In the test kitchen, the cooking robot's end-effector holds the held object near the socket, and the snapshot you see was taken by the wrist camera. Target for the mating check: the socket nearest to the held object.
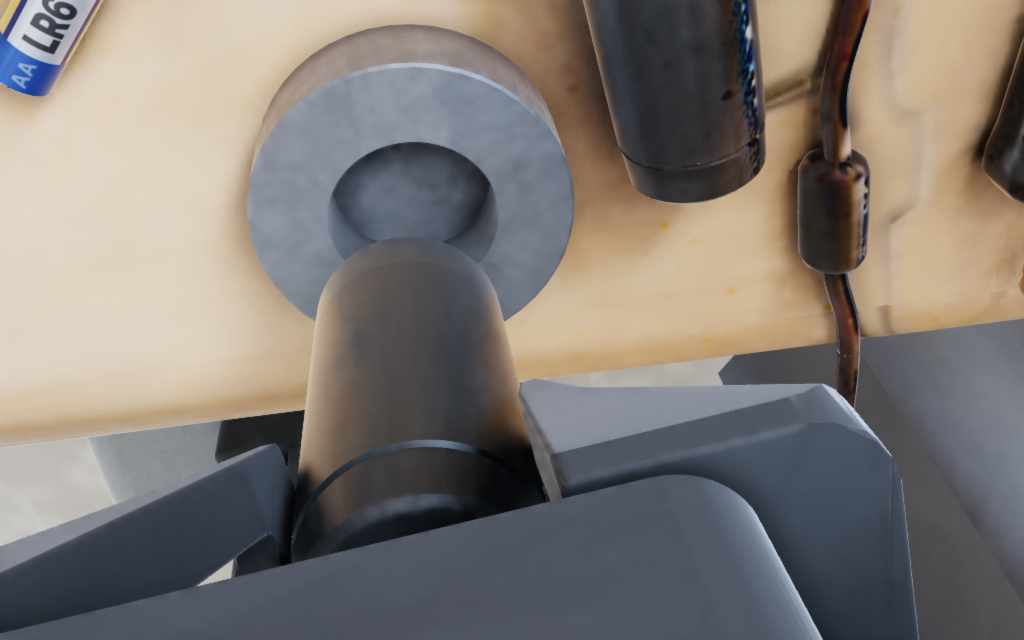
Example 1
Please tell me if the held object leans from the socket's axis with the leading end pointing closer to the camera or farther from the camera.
farther

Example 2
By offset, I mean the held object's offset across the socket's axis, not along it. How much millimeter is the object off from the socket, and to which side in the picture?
2 mm to the left

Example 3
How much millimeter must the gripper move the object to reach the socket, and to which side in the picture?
2 mm to the right

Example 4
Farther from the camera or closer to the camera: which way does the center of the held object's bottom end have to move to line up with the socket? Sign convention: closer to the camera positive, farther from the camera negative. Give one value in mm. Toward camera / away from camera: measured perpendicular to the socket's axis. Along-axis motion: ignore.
0

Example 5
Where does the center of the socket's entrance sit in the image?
(414, 219)

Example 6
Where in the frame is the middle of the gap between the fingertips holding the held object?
(412, 454)

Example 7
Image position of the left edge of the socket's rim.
(328, 224)

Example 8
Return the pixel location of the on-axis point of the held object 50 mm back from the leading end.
(418, 453)

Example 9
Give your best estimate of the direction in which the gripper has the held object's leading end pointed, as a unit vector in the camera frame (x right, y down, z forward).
[-0.12, -0.39, 0.92]

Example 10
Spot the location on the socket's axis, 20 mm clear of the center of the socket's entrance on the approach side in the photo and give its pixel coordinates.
(417, 268)
